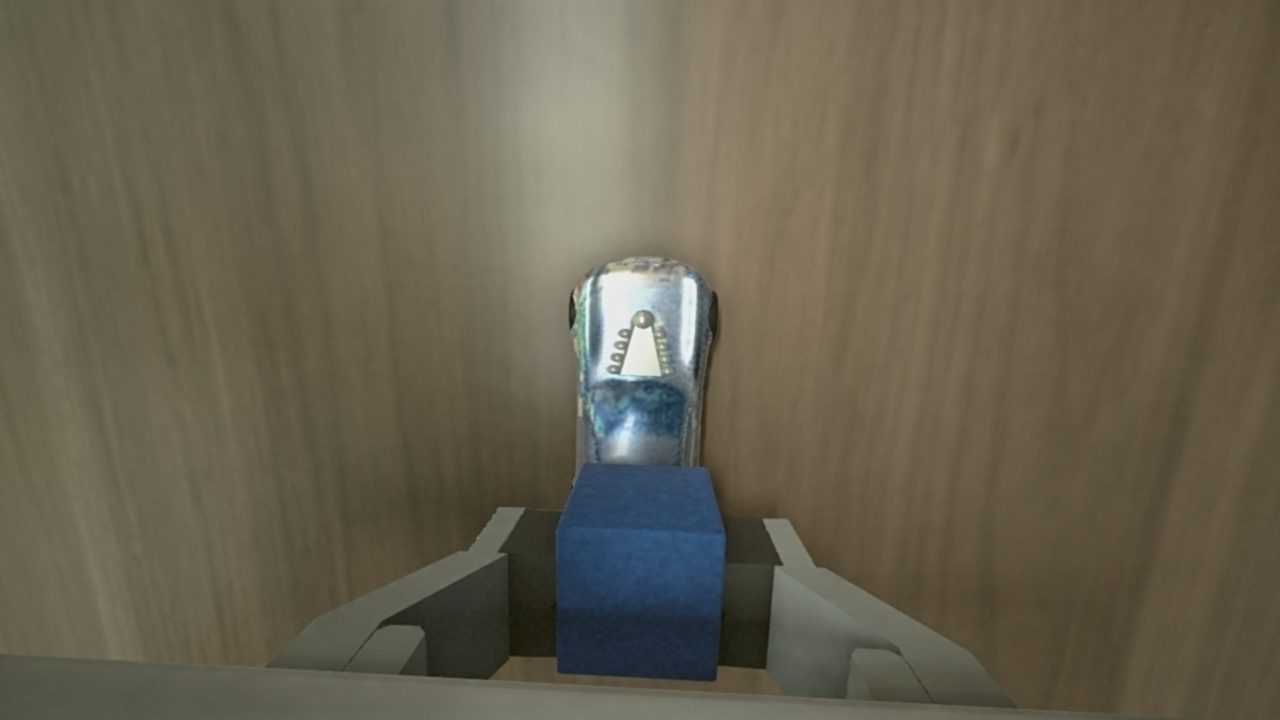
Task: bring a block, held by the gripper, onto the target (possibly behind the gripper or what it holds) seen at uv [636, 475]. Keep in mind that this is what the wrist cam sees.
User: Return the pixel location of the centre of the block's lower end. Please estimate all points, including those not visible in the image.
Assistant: [642, 522]
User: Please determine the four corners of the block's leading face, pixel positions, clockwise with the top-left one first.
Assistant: [582, 461], [707, 466], [701, 580], [581, 574]
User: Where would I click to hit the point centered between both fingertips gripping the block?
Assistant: [642, 543]
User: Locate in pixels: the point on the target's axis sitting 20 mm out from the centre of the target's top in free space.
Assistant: [630, 525]
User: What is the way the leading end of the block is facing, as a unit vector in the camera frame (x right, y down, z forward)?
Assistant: [0.03, -0.17, 0.98]
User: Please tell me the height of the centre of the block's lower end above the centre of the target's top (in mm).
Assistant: 8.5 mm
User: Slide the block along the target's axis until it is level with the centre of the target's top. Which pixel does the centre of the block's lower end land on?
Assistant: [644, 501]
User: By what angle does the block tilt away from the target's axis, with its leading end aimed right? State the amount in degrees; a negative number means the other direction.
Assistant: 0
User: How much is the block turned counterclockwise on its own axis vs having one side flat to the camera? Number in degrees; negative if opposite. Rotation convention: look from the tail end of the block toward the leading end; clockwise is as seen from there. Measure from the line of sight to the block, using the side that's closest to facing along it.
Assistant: 1
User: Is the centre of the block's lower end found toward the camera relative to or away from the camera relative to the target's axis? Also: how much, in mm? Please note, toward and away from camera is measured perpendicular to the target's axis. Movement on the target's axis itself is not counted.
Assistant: away, 6.0 mm
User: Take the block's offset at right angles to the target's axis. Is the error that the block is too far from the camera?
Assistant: Yes
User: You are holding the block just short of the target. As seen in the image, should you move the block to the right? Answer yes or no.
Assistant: No
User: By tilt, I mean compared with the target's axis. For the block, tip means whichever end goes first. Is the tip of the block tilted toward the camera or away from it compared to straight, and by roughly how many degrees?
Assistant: Away from the camera, 2°
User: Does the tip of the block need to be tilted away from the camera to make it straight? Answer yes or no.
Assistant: no
